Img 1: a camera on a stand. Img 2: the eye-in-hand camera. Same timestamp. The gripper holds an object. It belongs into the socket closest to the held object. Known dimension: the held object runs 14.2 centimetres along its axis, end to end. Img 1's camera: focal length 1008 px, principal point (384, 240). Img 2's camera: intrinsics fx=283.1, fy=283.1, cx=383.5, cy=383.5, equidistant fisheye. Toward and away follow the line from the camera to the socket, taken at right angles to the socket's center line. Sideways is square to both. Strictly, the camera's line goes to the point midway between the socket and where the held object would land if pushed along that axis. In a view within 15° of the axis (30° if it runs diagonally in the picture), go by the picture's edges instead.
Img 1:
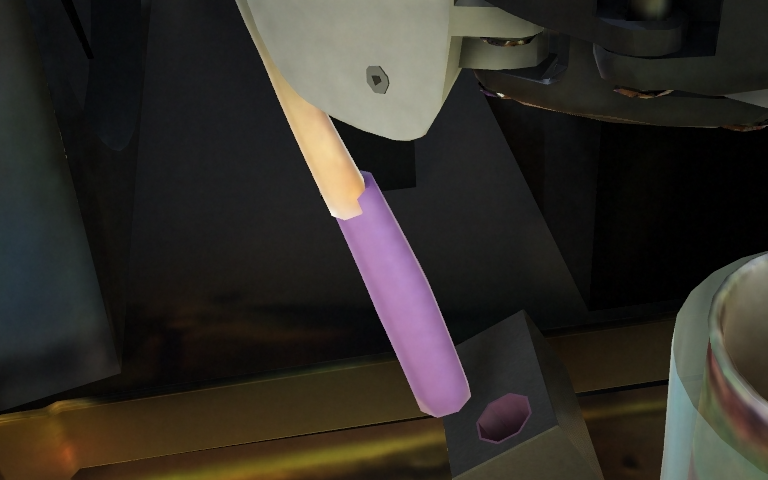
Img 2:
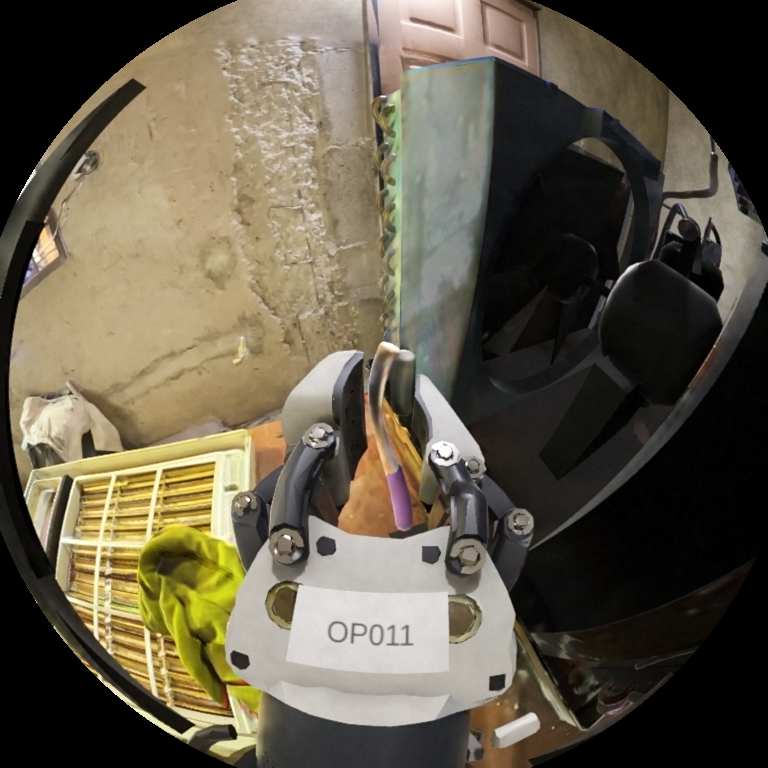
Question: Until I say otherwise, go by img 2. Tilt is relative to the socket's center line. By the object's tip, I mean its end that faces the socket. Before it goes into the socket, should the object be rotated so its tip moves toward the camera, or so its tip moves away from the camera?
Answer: It should be rotated so its tip moves toward the camera.
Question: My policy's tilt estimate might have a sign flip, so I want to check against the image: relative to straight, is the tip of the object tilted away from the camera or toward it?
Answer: The tip is tilted away from the camera.
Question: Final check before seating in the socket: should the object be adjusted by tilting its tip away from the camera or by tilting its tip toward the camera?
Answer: It should be adjusted by tilting its tip 15.5° toward the camera.
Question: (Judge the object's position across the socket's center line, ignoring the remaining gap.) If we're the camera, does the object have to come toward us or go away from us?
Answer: toward us
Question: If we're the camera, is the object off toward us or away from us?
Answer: away from us
